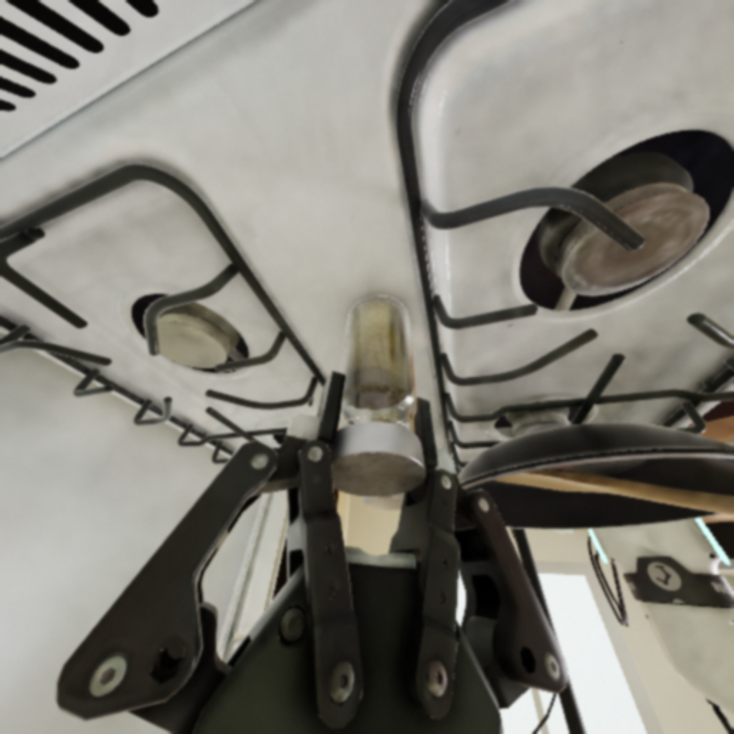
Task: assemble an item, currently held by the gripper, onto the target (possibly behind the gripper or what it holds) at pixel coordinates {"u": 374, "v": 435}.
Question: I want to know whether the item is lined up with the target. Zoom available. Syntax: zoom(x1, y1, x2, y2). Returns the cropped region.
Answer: zoom(300, 390, 450, 540)
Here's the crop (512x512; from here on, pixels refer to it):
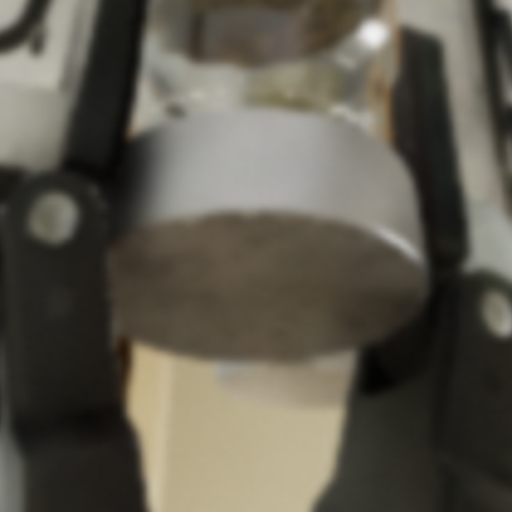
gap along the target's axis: 0.56 cm
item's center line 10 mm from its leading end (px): [252, 269]
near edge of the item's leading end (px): [254, 104]
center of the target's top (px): [253, 155]
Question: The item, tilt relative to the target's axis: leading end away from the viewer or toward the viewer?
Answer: away
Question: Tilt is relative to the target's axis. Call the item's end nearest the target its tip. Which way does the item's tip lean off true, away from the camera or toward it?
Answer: Away
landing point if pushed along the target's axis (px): [253, 161]
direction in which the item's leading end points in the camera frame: [0.01, -0.68, 0.73]
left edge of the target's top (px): [115, 148]
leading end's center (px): [251, 199]
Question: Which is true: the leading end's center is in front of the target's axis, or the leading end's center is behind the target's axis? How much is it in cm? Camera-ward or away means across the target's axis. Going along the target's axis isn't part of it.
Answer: 0.18 cm behind
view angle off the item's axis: 61°
